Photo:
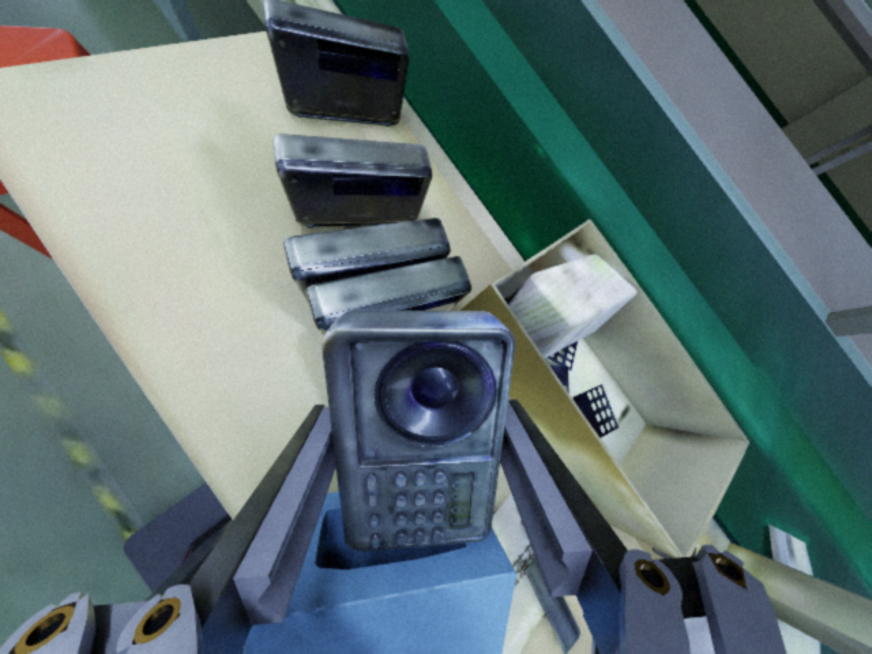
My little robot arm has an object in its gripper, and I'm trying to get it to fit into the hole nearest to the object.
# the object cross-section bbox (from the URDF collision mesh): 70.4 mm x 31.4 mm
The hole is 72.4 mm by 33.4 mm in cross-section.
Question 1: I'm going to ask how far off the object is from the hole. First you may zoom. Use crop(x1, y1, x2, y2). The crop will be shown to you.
crop(170, 220, 600, 650)
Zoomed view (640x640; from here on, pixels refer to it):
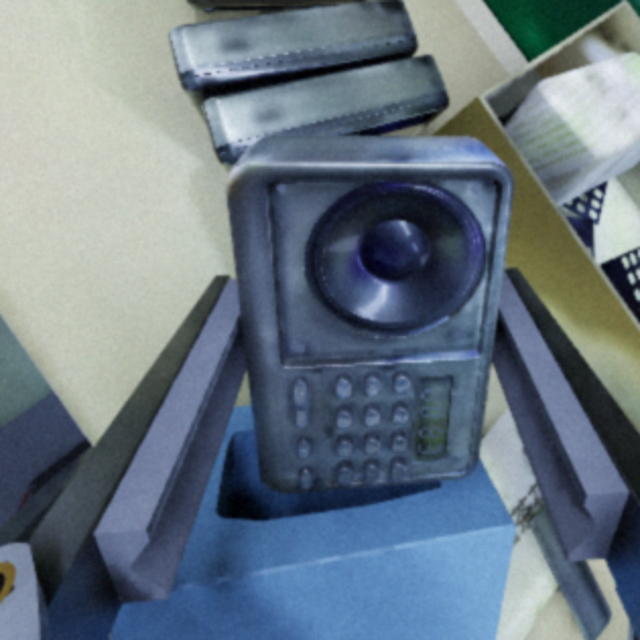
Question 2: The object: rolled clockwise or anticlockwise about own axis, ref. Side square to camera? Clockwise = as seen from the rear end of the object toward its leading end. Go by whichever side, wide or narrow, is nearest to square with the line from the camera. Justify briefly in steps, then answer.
Across its leading end, its midline runs from (277, 454) to (459, 440)
Square to the camera, that would run from (278, 450) to (459, 443)
So it's rolled about 2° anticlockwise
Final answer: anticlockwise
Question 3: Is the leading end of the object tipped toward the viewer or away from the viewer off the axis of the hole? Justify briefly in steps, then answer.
If it were straight, the object would be seen about 47° from end-on
It's seen about 35° from end-on
Its rear end leans 47 - 35 = 12° toward the viewer, so its leading end points away from the viewer
Final answer: away
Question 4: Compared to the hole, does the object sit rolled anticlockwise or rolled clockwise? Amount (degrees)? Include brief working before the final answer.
Across its leading end, its midline runs from (277, 454) to (459, 440)
Matched to the hole, that would run from (276, 469) to (454, 427)
So it's rolled about 9° clockwise
Final answer: 9° clockwise
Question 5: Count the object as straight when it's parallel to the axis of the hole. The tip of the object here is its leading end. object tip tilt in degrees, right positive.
6
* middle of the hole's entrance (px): (333, 461)
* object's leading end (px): (370, 447)
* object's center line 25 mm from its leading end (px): (370, 392)
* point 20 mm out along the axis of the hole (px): (340, 408)
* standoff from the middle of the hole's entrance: 5.8 mm
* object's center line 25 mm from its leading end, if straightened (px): (379, 381)
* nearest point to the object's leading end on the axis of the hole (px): (335, 446)
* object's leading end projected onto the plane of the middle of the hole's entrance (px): (368, 462)
